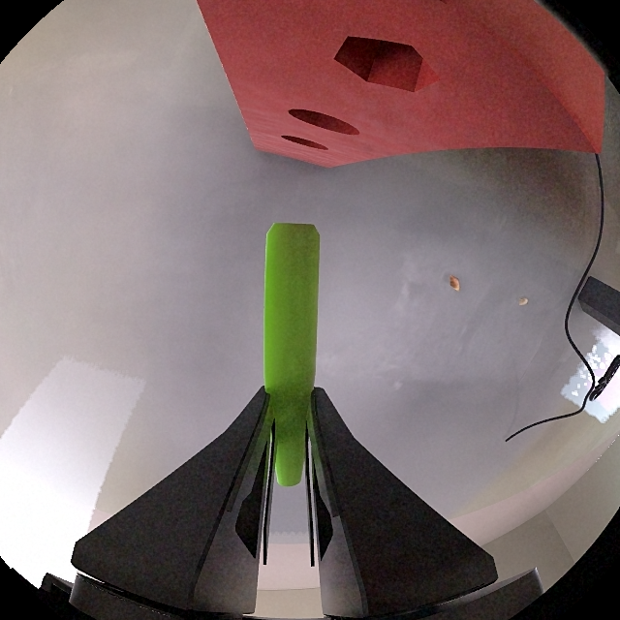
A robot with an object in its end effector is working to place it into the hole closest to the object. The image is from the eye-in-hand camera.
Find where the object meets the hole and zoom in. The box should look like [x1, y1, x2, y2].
[80, 90, 450, 460]
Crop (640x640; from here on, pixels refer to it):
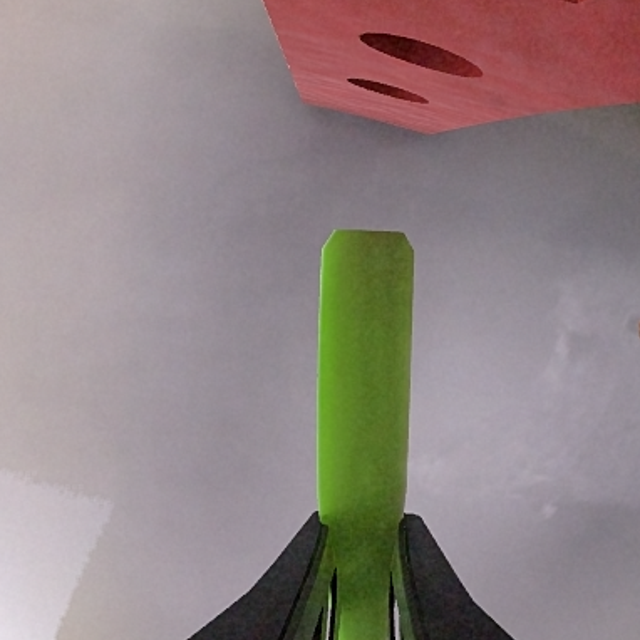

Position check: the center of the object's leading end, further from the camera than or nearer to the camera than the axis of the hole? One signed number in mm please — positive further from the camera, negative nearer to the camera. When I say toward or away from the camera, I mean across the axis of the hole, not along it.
3

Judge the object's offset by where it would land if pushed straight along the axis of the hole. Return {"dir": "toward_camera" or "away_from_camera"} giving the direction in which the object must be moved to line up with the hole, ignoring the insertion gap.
{"dir": "toward_camera"}

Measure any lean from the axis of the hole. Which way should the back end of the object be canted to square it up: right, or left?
It should be canted left.

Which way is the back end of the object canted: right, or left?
It's canted right.

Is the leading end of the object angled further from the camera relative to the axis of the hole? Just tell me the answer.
yes
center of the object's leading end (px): [369, 231]
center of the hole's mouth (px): [422, 55]
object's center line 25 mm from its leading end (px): [365, 374]
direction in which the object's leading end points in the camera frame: [0.04, -0.96, -0.29]

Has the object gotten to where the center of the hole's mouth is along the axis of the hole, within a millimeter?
no
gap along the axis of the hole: 31 mm
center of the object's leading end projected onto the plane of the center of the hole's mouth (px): [418, 59]
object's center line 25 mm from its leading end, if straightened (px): [335, 363]
